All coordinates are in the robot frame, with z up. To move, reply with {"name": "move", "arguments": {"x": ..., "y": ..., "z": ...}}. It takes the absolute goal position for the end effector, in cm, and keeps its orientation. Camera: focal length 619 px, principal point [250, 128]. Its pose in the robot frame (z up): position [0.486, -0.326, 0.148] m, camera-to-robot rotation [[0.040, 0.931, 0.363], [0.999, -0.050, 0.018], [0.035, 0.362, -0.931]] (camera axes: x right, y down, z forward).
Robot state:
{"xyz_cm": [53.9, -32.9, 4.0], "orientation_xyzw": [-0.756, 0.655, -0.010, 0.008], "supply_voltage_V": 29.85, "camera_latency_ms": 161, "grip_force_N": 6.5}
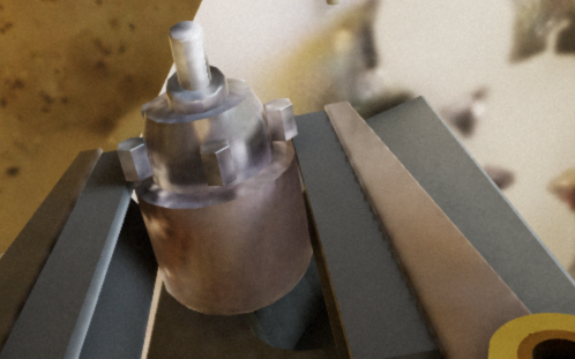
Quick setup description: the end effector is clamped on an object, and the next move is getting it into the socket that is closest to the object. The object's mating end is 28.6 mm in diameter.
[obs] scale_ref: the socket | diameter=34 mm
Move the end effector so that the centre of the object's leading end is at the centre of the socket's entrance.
{"name": "move", "arguments": {"x": 53.6, "y": -31.3, "z": 4.8}}
